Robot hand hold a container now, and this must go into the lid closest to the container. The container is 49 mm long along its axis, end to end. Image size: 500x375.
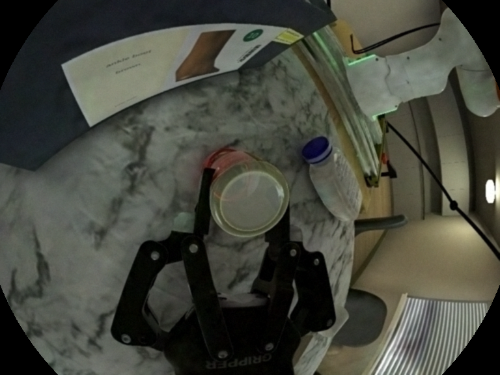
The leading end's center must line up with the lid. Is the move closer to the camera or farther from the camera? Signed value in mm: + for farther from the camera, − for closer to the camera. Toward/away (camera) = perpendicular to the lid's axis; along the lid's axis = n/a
+5.8
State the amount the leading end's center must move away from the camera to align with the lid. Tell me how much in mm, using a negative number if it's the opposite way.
+5.8
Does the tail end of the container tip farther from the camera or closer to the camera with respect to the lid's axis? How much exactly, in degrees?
24° closer
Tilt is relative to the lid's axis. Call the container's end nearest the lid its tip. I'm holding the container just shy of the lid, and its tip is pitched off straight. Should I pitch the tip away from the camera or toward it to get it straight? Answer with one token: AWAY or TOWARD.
TOWARD
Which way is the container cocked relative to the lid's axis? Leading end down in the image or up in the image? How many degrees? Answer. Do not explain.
18° up
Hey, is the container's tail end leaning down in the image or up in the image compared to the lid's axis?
Down
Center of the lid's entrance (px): (230, 173)
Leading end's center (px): (234, 177)
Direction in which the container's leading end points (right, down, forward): [-0.27, -0.33, 0.90]
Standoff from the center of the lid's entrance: 14.0 mm
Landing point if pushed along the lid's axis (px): (225, 179)
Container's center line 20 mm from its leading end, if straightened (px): (250, 174)
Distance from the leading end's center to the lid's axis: 6.8 mm
